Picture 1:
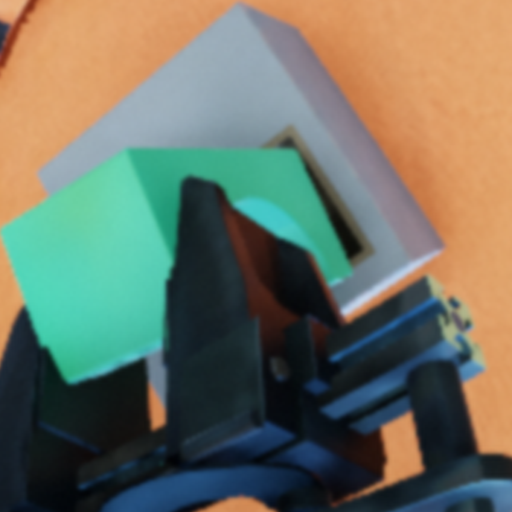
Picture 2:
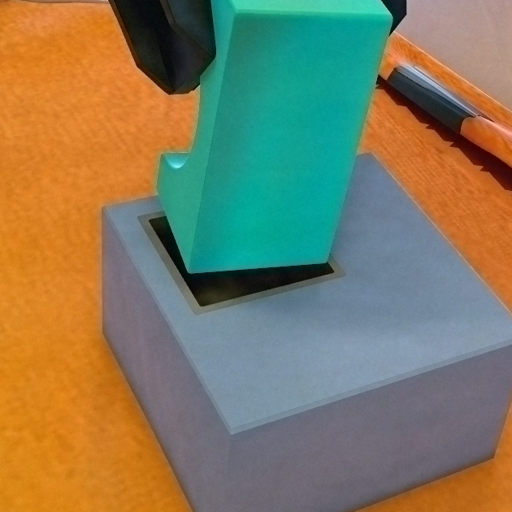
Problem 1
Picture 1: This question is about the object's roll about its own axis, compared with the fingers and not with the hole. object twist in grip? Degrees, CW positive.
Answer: +6°
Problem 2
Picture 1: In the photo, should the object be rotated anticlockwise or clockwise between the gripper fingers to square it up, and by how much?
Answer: It should be rotated 6° anticlockwise between the fingers.
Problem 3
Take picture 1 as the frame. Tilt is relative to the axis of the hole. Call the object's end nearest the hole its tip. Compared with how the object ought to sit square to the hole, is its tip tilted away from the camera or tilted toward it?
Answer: Toward it
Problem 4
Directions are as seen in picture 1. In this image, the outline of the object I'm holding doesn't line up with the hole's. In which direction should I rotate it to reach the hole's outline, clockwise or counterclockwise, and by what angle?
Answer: Counterclockwise, 8°.
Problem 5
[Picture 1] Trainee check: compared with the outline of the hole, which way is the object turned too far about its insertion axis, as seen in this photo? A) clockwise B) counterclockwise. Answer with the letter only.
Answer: A
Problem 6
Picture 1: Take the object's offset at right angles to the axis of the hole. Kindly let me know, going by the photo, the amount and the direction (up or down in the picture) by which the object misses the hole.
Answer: Down, 1.9 mm
